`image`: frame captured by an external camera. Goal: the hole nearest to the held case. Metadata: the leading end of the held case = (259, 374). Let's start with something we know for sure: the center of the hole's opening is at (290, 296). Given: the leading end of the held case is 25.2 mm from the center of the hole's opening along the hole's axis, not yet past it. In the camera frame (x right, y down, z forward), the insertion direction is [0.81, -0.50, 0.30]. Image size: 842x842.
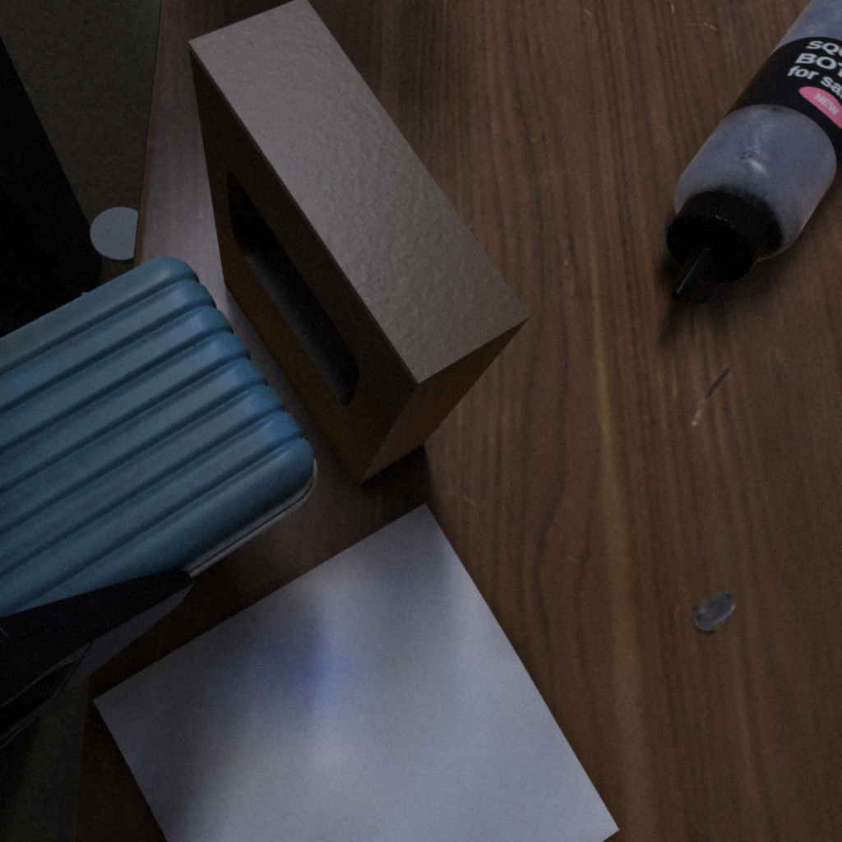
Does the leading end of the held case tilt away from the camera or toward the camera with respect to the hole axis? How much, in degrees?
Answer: toward, 2°
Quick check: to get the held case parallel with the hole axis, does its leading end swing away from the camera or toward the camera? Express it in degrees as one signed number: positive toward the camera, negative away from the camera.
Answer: -2
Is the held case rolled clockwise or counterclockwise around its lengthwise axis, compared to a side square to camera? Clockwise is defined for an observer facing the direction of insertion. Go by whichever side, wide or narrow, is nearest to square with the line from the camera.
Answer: counterclockwise
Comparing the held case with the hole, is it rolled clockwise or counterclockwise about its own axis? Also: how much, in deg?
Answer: clockwise, 1°
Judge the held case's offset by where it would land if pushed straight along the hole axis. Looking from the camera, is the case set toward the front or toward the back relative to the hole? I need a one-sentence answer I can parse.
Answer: It is set toward the front.
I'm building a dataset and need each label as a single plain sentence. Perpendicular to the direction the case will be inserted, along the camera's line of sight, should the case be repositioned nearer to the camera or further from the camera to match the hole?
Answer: It should be repositioned further from the camera.
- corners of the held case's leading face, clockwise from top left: (190, 257), (322, 452), (319, 475), (207, 310)
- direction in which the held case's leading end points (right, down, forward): [0.81, -0.53, 0.26]
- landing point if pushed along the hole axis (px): (333, 333)
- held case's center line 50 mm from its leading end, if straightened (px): (95, 464)
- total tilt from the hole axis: 3°
